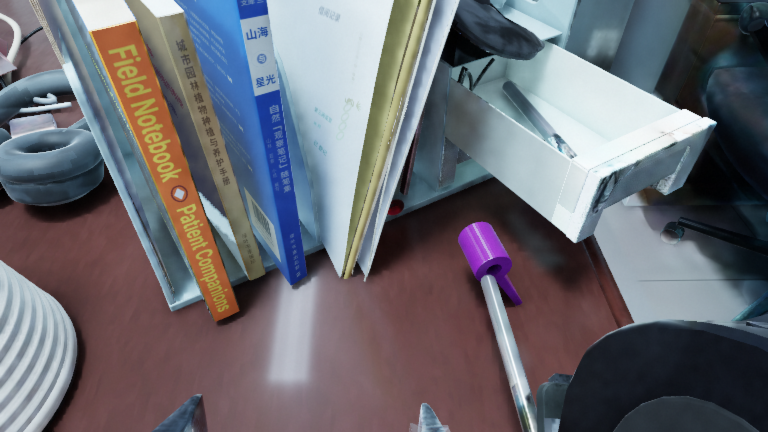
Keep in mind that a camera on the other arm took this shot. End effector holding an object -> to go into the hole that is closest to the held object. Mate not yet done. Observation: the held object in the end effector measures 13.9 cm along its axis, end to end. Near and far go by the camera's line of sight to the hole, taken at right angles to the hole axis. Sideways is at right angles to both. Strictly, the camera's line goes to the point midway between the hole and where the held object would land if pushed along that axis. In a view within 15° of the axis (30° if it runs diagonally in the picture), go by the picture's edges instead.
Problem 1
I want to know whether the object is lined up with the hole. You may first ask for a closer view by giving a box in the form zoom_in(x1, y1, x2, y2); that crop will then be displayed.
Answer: zoom_in(450, 250, 550, 350)
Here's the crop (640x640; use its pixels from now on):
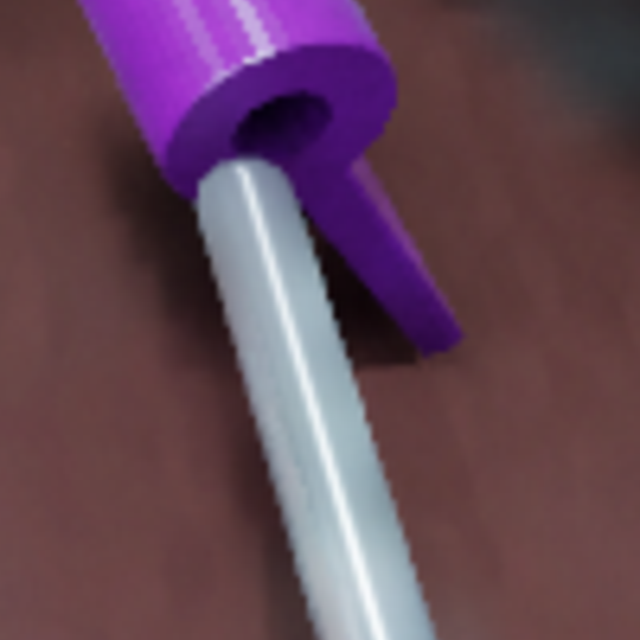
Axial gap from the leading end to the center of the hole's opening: 4.4 mm
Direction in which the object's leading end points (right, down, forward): [-0.05, -0.60, 0.80]
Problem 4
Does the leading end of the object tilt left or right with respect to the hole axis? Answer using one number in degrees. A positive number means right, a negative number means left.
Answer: +8
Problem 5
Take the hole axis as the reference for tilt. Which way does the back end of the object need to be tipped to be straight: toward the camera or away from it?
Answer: The back end needs to be tipped away from the camera.
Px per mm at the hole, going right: 9.7
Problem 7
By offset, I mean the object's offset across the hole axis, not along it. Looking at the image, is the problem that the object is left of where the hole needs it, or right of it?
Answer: It's left of it.
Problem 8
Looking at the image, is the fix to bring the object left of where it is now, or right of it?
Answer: The fix is to bring it right.
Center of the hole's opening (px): (281, 128)
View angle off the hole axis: 56°
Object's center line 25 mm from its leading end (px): (292, 359)
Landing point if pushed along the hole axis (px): (222, 148)
